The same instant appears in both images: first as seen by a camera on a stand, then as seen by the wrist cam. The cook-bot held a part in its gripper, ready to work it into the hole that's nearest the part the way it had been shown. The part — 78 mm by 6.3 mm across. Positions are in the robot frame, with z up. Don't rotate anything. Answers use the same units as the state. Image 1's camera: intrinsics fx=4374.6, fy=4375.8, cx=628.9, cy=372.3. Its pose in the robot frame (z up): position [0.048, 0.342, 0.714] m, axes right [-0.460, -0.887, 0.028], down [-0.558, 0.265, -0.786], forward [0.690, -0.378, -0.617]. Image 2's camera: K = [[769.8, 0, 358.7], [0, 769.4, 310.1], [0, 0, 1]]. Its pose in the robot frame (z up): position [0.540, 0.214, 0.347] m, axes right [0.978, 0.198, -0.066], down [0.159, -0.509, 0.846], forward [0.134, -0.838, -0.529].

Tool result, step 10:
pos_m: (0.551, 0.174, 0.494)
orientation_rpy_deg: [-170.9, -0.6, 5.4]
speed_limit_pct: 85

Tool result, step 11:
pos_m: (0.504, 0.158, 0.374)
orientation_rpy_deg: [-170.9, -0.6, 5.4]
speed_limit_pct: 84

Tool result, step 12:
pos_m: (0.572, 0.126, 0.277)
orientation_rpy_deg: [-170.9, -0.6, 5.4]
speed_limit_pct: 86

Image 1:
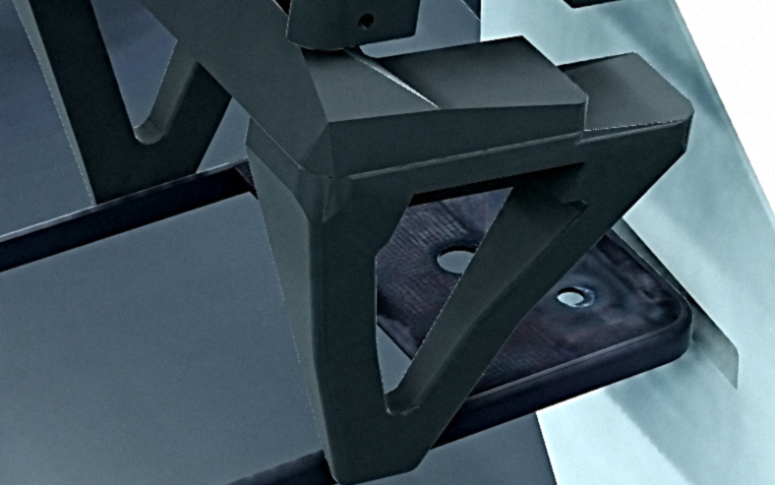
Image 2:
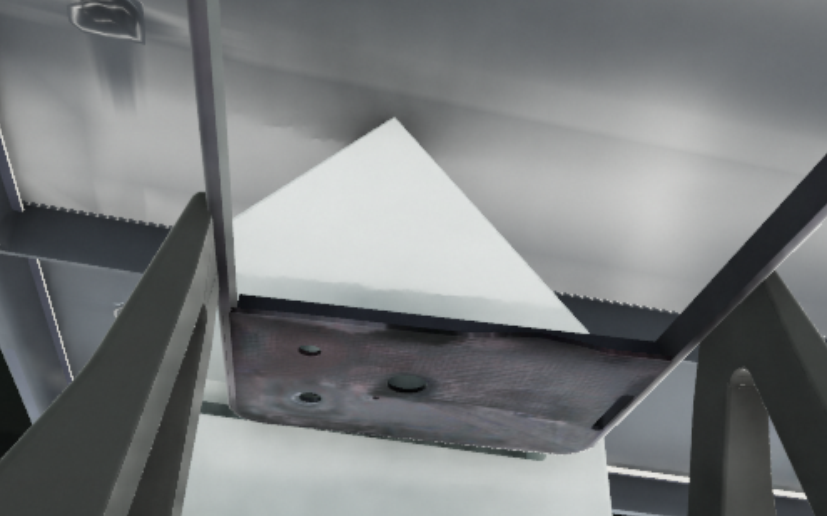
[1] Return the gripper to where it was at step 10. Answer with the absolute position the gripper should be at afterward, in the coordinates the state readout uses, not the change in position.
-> (0.551, 0.174, 0.494)
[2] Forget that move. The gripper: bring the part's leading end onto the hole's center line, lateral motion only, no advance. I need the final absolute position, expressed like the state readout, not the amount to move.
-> (0.565, 0.126, 0.275)
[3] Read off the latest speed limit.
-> 86%
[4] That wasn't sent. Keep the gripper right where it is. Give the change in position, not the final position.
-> (0.000, 0.000, 0.000)
